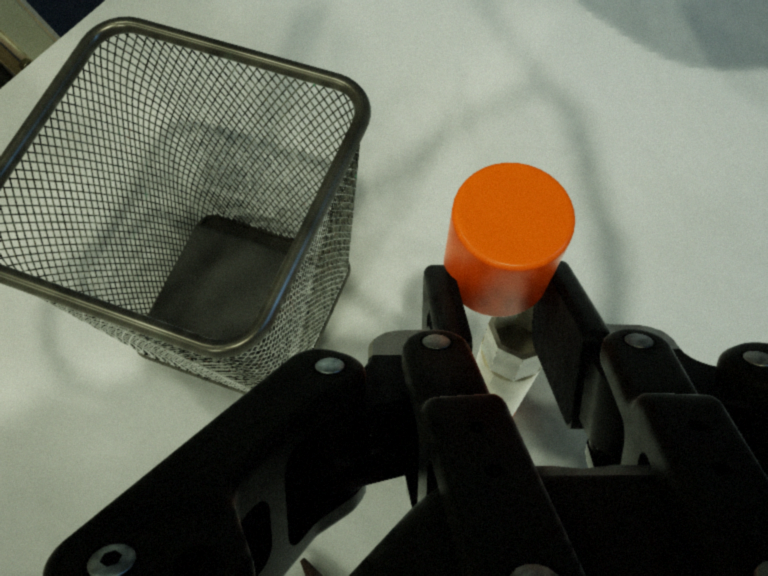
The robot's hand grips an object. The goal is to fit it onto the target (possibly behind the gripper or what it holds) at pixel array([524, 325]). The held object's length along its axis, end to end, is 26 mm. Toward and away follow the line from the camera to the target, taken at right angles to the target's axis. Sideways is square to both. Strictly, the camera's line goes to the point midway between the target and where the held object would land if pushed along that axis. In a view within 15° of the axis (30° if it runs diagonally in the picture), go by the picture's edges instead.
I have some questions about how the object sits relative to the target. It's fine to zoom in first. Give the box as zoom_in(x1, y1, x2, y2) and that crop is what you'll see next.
zoom_in(320, 160, 550, 390)
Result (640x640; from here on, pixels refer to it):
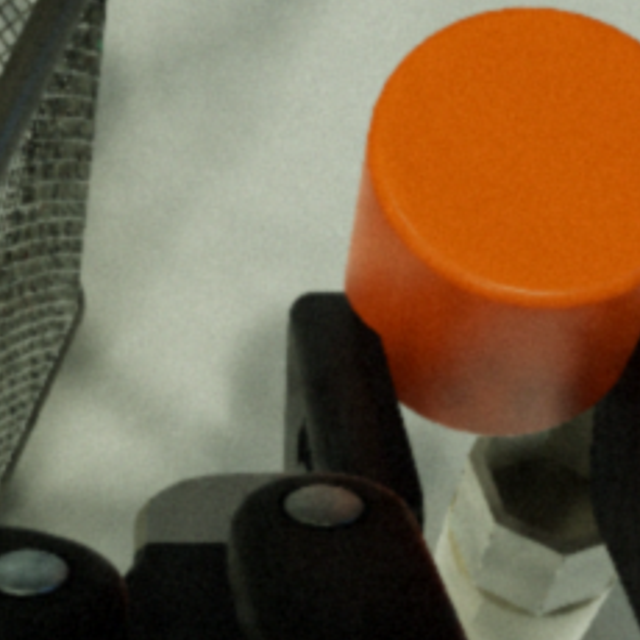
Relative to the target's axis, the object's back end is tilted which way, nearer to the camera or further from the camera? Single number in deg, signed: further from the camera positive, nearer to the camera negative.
1
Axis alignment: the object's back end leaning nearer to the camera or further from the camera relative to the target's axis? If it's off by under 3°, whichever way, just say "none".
none
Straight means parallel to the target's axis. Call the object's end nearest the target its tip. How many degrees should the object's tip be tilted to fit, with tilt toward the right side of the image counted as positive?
2°
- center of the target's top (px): [567, 461]
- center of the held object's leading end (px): [489, 303]
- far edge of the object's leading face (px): [531, 180]
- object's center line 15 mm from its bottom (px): [516, 220]
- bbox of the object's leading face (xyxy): [342, 173, 637, 440]
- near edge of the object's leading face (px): [446, 432]
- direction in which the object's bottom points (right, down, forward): [0.01, 0.39, 0.92]
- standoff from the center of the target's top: 35.9 mm
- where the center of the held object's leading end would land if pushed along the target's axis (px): [452, 454]
